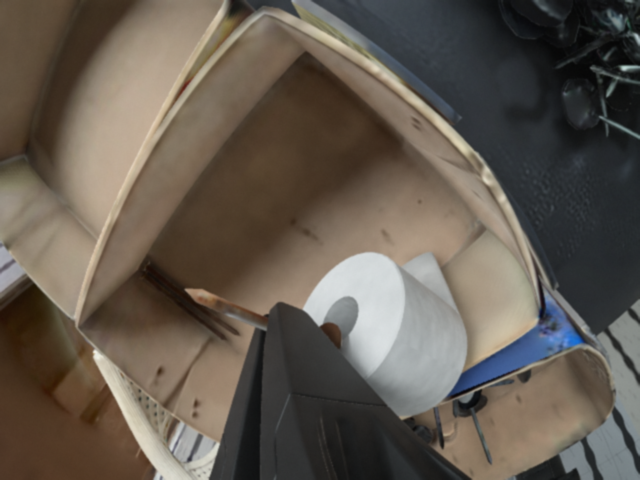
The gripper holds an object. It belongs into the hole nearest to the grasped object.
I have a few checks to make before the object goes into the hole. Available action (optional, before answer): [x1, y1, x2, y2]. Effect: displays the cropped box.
[180, 220, 420, 460]
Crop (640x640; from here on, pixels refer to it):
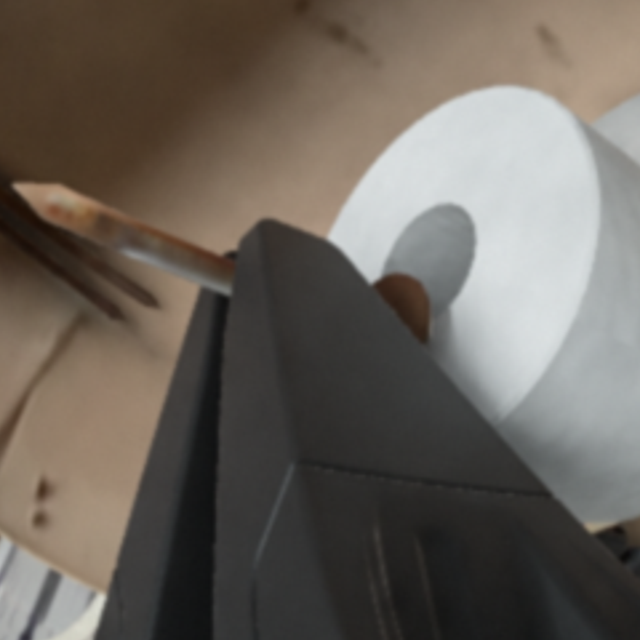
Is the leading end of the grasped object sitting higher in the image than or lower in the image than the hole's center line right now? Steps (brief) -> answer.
Leading end at (392, 338), hole at (425, 265)
Gap along the axis ≈ 2.9 mm
Pushed straight in, it lands at (411, 347)
Its miss has a component of 79.8 px down in the image
Scale that way ≈ 8.38 px/mm
Offset = 79.8 / 8.38 = 9.5 mm
So: Lower
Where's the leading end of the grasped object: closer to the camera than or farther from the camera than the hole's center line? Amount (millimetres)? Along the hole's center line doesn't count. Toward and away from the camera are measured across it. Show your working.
Leading end at (392, 338), hole at (425, 265)
Gap along the axis ≈ 2.9 mm
Pushed straight in, it lands at (411, 347)
Its miss has a component of 23.9 px closer to the camera
Scale that way ≈ 5.08 px/mm
Offset = 23.9 / 5.08 = 4.7 mm
So: Closer, 4.7 mm
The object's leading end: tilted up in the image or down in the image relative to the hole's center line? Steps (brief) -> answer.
Leading end at (392, 338)
30 mm back along its center line: (157, 248)
If it were straight, that would be at (164, 230)
The difference has a component of 19.7 px down in the image
At about 10.17 px/mm, that's 19.7 / 10.17 = 1.9 mm
Its tail end leans asin(1.9 / 30) = 4° that way, so its leading end points up in the image
So: Up
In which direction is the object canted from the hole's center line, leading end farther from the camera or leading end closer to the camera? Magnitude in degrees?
Farther, 1 degree
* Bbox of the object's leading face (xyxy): [351, 277, 438, 402]
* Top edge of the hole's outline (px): (455, 203)
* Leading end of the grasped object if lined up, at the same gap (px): (407, 256)
